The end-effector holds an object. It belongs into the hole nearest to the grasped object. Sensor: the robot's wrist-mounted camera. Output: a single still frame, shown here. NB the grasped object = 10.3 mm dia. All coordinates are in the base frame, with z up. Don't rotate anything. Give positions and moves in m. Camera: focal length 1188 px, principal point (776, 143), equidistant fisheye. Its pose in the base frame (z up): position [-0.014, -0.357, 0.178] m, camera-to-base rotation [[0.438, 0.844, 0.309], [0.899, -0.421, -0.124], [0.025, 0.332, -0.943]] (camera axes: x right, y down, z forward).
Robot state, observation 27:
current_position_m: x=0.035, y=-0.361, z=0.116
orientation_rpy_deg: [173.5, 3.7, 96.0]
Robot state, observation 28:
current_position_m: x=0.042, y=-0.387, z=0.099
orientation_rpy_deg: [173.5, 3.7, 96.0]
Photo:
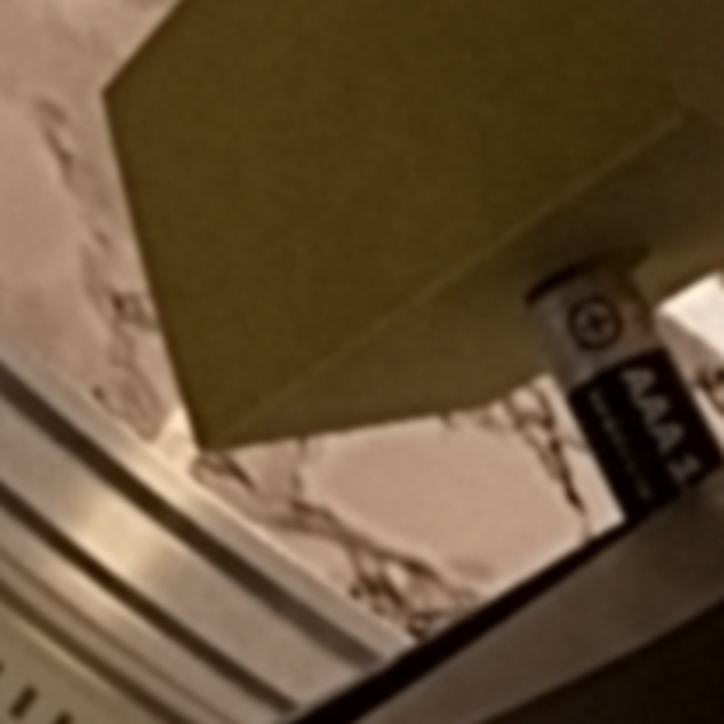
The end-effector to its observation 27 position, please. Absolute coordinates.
x=0.035, y=-0.361, z=0.116
